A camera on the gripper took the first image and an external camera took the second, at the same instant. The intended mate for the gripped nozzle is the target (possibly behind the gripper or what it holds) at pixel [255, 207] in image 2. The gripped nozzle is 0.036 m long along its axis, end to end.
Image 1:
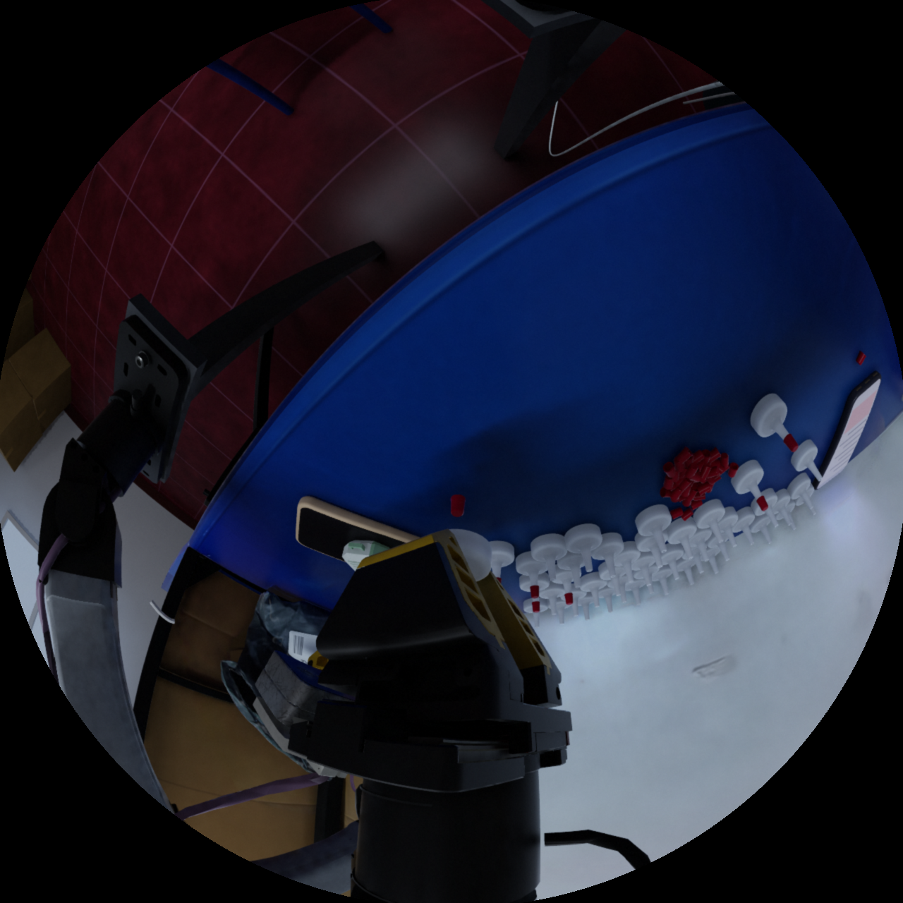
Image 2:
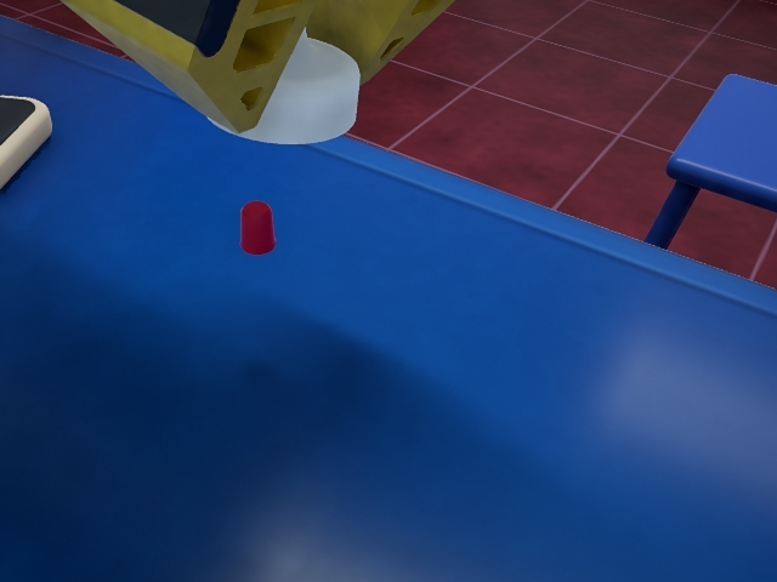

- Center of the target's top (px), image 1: [457, 513]
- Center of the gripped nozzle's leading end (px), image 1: [458, 549]
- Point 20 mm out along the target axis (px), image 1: [455, 545]
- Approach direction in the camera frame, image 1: [0.06, -0.68, 0.73]
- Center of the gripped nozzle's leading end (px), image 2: [279, 110]
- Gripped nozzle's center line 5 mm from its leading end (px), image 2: [281, 87]
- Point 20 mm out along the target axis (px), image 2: [251, 130]
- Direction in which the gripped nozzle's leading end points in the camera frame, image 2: [-0.13, 0.81, 0.58]
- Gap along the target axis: 25.1 mm
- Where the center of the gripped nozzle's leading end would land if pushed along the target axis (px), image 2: [283, 208]
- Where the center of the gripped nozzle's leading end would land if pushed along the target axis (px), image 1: [461, 507]

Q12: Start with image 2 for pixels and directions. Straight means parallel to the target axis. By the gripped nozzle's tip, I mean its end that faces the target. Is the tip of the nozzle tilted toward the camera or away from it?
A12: toward

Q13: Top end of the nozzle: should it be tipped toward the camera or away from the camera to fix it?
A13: toward

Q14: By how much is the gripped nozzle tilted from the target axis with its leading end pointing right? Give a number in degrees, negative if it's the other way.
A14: -5

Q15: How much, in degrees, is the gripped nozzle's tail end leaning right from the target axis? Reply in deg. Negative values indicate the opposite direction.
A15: +5

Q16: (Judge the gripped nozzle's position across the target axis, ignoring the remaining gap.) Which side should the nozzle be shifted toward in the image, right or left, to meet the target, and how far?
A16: Left, 6.2 mm

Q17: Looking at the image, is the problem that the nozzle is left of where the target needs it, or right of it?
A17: It's right of it.
